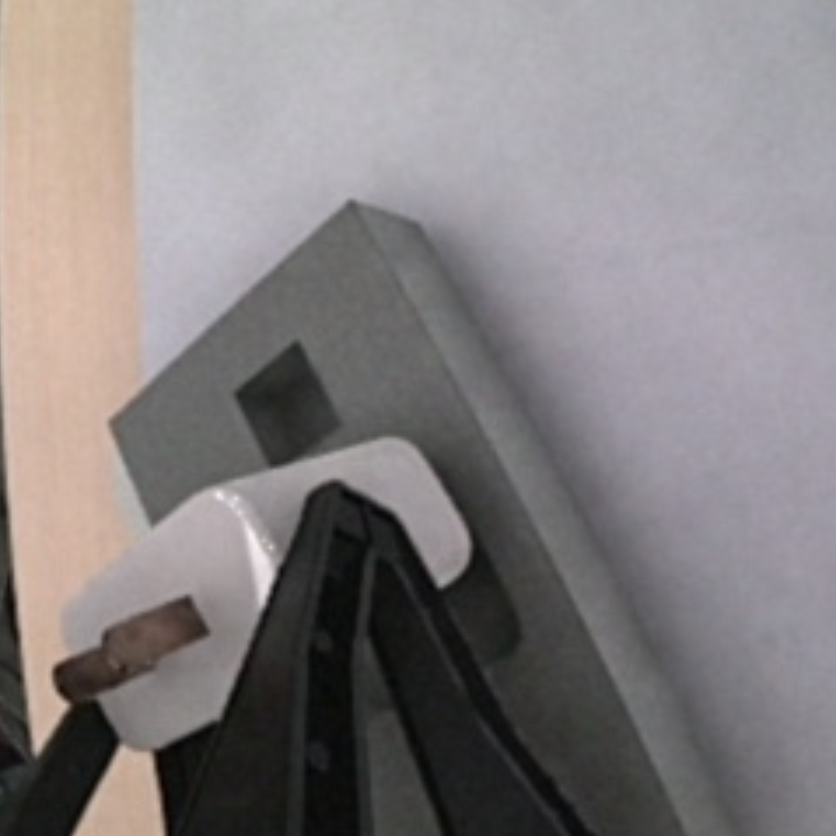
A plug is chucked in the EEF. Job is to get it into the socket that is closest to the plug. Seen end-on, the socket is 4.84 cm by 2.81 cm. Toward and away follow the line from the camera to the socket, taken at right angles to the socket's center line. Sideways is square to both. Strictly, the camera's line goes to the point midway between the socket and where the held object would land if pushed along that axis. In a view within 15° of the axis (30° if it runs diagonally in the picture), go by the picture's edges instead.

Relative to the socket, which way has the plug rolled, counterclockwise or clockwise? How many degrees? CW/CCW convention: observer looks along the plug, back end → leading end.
counterclockwise, 1°
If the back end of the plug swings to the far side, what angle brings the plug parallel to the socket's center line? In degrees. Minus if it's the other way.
0
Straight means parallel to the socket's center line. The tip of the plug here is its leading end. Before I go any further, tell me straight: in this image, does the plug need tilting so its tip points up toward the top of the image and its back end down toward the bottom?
No
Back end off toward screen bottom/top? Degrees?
Toward screen bottom, 6°
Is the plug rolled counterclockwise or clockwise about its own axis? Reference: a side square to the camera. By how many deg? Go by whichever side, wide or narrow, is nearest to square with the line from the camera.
counterclockwise, 6°
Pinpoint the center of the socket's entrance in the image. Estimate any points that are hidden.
[394, 631]
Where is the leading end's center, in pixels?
[351, 551]
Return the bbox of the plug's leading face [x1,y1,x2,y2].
[247, 438, 473, 650]
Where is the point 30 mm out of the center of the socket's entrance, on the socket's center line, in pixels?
[297, 669]
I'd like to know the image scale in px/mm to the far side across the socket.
4.5
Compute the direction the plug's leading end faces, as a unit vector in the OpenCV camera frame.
[0.59, -0.14, 0.80]
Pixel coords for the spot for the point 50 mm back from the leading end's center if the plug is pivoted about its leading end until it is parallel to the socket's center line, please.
[150, 598]
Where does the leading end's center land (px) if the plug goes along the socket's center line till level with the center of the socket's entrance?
[368, 547]
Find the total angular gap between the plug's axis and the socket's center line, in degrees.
6°
